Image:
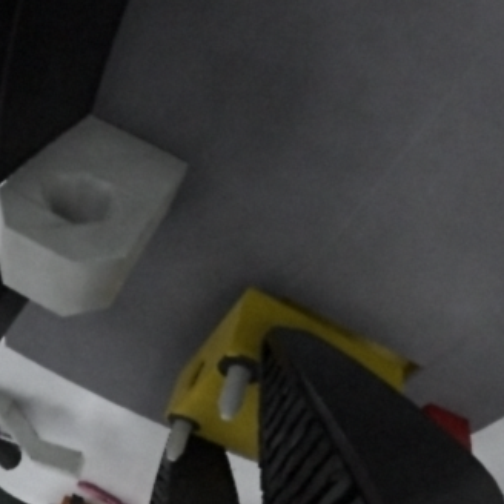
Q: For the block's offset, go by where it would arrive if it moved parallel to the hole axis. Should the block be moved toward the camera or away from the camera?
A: away from the camera

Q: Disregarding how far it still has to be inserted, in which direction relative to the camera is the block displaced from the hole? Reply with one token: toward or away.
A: toward

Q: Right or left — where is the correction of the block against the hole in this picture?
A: Right

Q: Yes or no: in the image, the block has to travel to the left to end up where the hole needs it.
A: No
